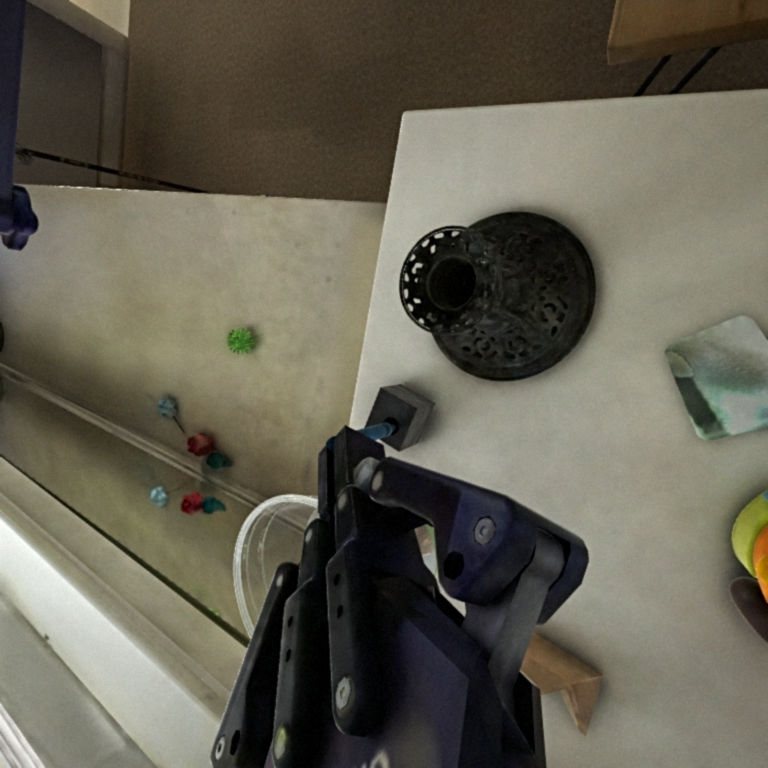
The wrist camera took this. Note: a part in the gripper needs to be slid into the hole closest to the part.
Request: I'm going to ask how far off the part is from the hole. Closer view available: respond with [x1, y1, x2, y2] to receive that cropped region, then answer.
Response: [330, 380, 430, 480]
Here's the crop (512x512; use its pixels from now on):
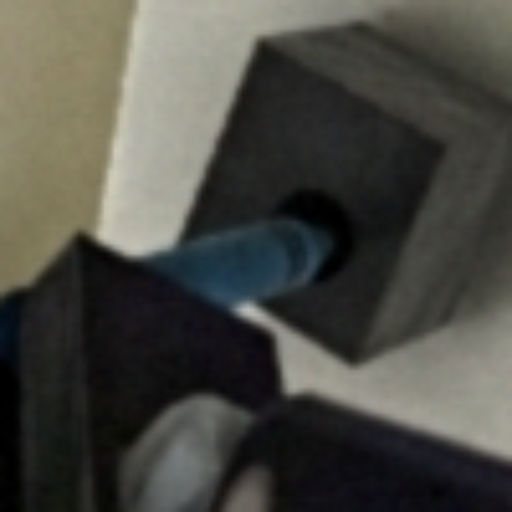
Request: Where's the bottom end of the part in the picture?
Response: (321, 242)
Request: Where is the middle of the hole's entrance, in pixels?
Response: (310, 236)
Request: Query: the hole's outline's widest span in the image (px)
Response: 95 px
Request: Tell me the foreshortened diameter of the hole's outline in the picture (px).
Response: 81 px
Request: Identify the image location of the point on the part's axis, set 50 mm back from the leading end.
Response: (158, 293)
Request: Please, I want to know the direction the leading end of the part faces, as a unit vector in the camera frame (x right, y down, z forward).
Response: [0.33, 0.00, 0.94]
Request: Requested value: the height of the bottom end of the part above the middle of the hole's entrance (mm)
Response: 0.5 mm
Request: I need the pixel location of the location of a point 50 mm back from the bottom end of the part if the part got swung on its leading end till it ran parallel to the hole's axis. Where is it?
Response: (75, 325)
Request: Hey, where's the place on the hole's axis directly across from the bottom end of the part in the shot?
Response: (308, 236)
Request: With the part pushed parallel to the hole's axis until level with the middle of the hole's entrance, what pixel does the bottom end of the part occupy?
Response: (323, 241)
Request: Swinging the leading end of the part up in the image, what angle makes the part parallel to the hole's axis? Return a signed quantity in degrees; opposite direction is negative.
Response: 0
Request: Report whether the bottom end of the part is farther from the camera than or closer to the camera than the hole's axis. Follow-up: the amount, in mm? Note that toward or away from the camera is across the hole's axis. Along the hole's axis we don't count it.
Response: Closer, 1.5 mm
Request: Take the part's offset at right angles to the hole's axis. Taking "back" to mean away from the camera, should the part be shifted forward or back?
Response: back
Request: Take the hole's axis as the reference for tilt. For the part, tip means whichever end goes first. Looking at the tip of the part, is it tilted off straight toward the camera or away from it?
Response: Away
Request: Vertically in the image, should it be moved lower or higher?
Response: Higher
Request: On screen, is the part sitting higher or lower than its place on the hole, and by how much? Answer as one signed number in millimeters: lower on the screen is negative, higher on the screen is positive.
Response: -1.1 mm
